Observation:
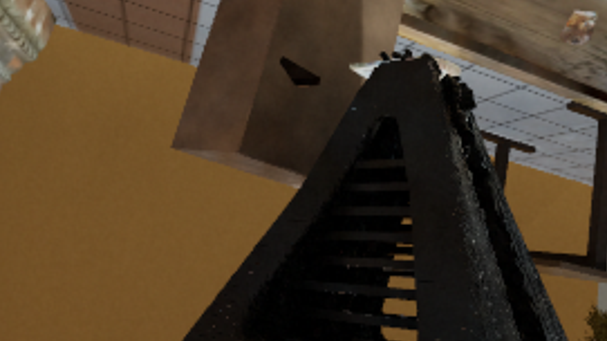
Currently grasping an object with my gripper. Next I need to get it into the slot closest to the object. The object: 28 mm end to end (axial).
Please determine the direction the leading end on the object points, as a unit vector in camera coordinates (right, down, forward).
[-0.83, 0.02, 0.56]

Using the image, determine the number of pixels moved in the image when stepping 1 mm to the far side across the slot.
2.9

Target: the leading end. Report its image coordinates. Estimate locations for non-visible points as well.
(359, 72)

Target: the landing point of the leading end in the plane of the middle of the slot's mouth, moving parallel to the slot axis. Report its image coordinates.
(323, 74)

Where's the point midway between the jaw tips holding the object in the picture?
(419, 70)

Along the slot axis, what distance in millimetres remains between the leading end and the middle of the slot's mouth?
12 mm

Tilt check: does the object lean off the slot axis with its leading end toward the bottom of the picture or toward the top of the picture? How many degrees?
0 degrees

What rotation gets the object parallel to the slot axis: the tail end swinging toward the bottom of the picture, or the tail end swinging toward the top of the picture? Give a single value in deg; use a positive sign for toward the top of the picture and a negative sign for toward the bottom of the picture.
0

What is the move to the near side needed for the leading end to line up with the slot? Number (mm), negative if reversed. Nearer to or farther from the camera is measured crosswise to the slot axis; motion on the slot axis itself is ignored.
+9

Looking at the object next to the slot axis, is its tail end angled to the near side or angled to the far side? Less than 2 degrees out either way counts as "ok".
ok

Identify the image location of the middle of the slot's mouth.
(299, 76)

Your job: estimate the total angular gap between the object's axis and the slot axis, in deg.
0 degrees
